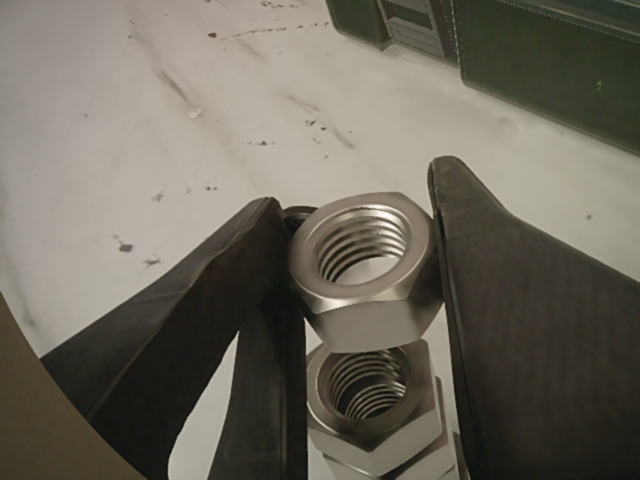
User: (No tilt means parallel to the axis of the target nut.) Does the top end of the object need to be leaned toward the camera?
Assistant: Yes
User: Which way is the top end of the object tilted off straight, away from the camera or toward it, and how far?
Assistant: Away from the camera, 4 degrees
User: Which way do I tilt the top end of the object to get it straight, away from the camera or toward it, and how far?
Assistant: Toward the camera, 4 degrees
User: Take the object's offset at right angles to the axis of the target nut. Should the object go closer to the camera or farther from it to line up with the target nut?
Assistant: Closer
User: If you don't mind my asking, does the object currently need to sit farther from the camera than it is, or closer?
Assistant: closer
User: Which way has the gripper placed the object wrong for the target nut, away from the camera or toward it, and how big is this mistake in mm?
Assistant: Away from the camera, 3.5 mm.
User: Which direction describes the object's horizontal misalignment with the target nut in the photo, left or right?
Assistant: Right
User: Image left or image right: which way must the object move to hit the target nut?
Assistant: Image left
